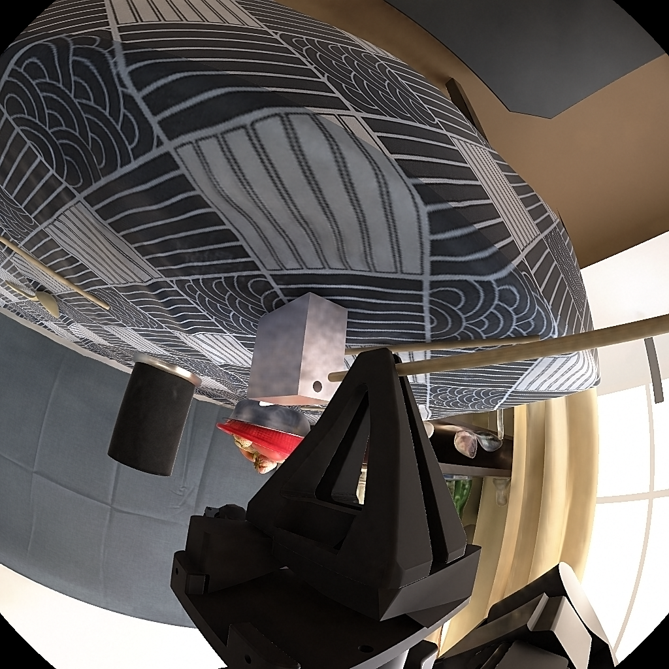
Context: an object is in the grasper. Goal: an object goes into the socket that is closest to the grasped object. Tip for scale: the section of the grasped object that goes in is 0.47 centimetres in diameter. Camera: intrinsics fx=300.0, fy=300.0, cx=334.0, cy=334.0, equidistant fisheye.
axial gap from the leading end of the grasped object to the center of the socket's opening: 7.7 mm
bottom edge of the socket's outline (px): (318, 392)
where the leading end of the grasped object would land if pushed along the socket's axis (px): (319, 379)
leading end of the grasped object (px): (330, 377)

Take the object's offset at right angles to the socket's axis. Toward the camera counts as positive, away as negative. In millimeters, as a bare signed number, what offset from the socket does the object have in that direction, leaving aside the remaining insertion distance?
-2.0

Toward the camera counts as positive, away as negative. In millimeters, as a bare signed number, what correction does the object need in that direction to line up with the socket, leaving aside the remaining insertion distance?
2.0
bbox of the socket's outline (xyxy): [312, 380, 322, 392]

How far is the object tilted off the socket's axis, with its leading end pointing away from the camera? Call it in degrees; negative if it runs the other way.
-1.0

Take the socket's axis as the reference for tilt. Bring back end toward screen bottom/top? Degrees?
Toward screen top, 1.7°

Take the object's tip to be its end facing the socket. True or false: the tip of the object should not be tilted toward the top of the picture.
True
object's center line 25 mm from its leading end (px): (373, 372)
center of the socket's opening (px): (317, 386)
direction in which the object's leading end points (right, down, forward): [-0.68, 0.17, 0.72]
